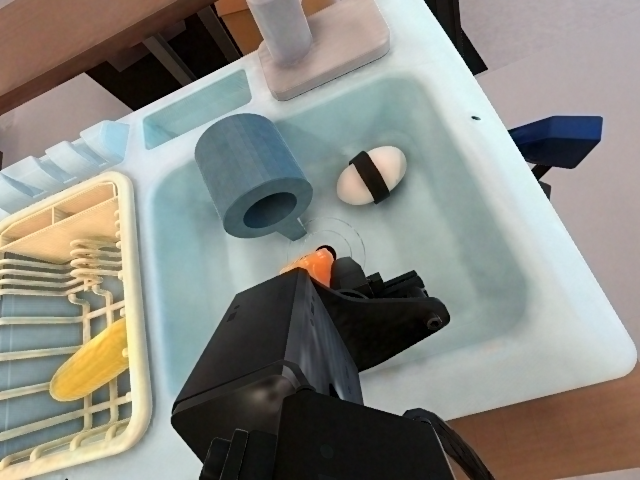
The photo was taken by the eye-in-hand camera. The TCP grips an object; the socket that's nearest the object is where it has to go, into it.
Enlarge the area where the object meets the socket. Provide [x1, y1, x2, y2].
[210, 160, 330, 280]
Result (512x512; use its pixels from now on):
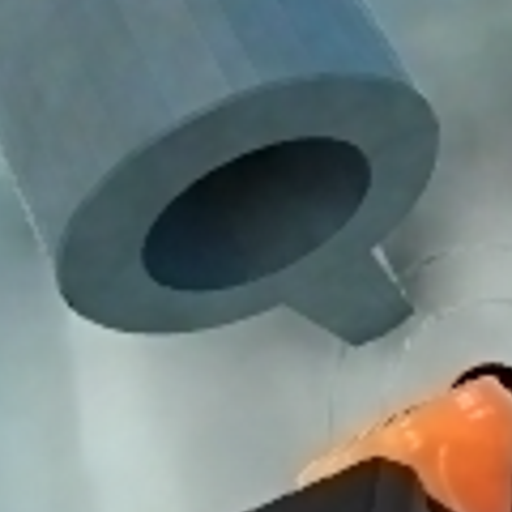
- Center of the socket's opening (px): [260, 218]
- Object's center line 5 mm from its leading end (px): [409, 453]
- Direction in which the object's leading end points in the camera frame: [-0.47, -0.88, 0.07]
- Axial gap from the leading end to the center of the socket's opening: 35 mm
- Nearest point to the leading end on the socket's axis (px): [367, 427]
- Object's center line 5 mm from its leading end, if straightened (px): [408, 451]
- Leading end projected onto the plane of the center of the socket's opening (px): [284, 215]
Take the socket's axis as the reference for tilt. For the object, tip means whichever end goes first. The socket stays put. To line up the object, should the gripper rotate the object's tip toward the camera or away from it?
Rotate the tip 16° away from the camera.
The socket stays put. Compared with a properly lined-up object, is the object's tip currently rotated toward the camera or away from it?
The tip is rotated 16° toward the camera.
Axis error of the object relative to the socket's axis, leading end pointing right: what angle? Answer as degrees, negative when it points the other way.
0
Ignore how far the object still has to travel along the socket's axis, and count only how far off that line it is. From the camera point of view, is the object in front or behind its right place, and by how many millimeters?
Behind, 2 mm
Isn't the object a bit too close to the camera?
No
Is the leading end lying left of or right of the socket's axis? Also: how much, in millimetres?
3 mm right
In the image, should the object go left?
Yes
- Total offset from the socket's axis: 4 mm
